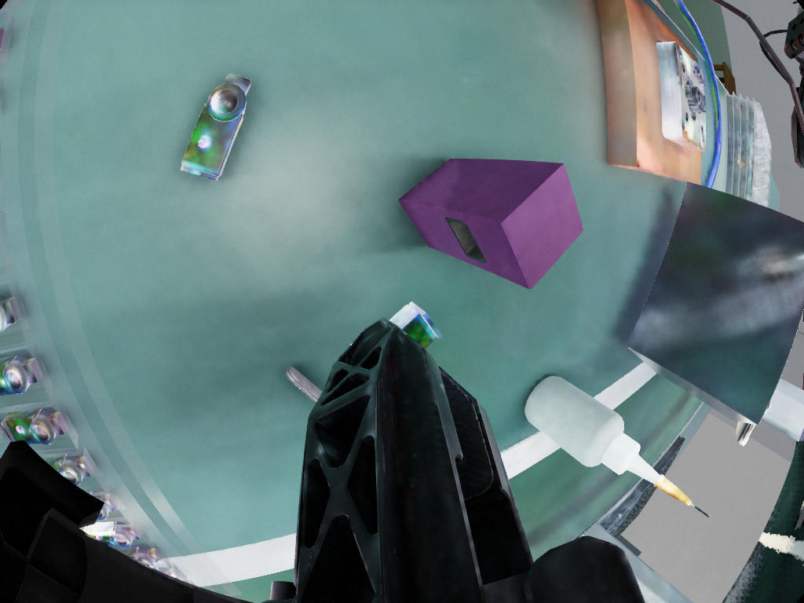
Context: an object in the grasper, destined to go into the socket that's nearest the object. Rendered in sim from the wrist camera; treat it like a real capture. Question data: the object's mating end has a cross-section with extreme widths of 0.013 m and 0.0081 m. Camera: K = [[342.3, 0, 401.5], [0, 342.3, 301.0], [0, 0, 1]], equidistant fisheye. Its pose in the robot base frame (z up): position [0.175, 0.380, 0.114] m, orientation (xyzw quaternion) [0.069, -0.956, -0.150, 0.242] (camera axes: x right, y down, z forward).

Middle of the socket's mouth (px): (466, 240)
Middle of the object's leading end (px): (427, 318)
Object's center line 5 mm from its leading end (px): (414, 330)
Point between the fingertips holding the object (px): (399, 339)
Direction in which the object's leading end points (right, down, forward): [0.74, -0.66, 0.13]
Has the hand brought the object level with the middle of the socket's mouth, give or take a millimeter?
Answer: No
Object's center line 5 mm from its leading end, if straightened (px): (414, 330)
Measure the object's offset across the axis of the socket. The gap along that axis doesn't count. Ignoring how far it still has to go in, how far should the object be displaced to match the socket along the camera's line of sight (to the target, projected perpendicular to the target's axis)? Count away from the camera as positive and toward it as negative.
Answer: -3.9 mm
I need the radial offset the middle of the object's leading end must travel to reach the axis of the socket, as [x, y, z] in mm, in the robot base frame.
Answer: [7.2, -6.2, -1.9]
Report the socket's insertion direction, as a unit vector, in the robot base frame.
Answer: [-0.66, -0.75, 0.00]
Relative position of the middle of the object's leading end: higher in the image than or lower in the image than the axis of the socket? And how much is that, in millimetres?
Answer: Lower, 8.9 mm
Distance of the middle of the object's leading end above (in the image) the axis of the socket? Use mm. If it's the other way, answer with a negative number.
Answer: -8.9
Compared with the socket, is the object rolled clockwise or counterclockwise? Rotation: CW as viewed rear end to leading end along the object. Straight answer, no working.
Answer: Clockwise
